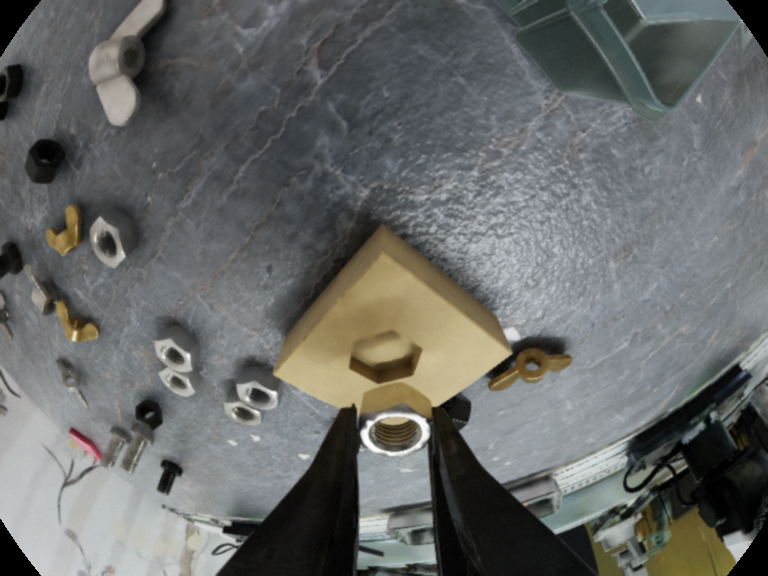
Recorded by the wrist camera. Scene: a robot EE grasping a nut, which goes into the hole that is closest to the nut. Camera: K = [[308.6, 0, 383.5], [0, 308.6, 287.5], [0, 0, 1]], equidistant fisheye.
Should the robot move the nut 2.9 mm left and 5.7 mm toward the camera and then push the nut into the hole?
No. Tilt the nut's rear end 12 deg away from the camera, pivoting on its leading end. Then make that move, and guide it straight in.
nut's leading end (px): (393,408)
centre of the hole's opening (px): (384,359)
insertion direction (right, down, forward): [-0.01, -0.53, 0.85]
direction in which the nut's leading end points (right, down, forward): [-0.01, -0.34, 0.94]
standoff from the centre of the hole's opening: 19.6 mm
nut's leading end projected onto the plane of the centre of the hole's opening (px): (392,369)
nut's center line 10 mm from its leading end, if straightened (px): (394,432)
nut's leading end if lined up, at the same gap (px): (385,399)
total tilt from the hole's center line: 12 deg
